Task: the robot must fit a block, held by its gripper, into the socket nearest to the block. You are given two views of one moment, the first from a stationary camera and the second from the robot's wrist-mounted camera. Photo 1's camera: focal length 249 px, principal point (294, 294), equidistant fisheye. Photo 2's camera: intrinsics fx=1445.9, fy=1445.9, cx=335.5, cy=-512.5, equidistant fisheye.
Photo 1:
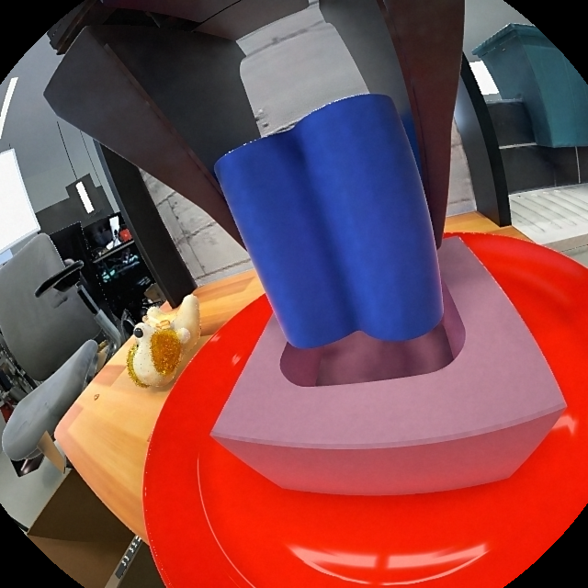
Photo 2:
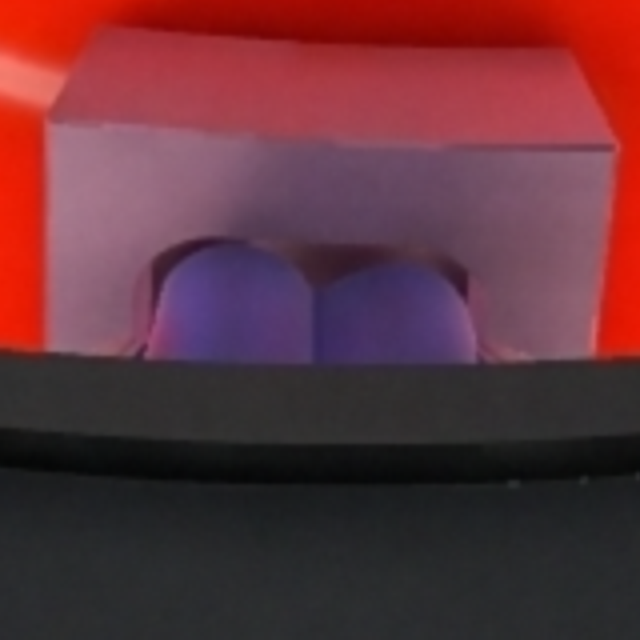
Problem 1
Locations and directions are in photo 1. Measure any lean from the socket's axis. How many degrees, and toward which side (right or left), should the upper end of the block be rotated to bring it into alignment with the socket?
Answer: 2° to the left
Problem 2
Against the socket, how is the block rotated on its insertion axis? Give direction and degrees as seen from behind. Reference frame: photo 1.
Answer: Clockwise 5°
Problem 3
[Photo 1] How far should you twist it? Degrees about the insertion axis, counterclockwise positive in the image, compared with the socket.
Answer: +5
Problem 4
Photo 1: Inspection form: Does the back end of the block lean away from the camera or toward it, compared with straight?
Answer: The back end leans 6° away from the camera.
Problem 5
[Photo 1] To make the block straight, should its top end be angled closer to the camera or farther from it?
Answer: It should be angled closer to the camera.
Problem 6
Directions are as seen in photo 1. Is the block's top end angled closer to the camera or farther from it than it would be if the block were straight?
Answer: It's angled farther from the camera.
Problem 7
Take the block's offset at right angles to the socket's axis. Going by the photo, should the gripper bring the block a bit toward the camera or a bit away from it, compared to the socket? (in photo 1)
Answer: A bit toward the camera, 2 mm.
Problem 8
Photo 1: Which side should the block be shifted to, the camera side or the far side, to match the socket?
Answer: The camera side, 2 mm.
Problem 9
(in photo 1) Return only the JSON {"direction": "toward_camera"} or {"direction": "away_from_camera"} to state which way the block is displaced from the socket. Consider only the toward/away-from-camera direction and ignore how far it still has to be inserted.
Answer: {"direction": "away_from_camera"}
